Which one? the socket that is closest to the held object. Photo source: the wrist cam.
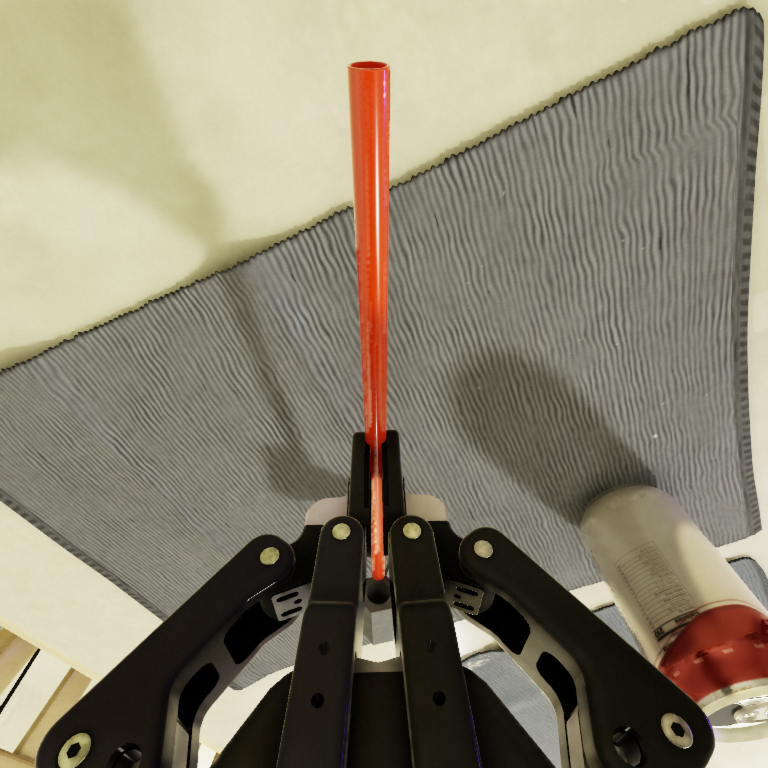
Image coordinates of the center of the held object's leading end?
[378, 573]
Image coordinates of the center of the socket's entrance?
[378, 592]
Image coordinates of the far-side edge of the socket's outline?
[378, 581]
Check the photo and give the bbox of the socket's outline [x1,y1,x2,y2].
[366, 581, 390, 604]
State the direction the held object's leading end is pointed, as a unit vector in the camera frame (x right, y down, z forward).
[0.00, 0.70, 0.72]
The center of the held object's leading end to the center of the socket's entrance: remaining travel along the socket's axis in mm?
3.4 mm
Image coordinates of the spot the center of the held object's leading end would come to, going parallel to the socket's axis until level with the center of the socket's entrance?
[378, 577]
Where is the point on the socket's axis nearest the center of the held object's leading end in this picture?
[378, 589]
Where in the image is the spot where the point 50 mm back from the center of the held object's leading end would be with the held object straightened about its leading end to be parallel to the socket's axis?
[376, 510]
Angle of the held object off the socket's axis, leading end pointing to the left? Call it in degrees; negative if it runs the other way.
0
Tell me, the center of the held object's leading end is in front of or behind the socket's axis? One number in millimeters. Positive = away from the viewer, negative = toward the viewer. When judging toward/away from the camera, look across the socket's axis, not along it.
9.2
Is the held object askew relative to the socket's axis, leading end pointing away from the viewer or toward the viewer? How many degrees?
away, 15°
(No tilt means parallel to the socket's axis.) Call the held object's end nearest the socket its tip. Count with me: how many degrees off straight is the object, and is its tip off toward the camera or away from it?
15 degrees, away from the camera.
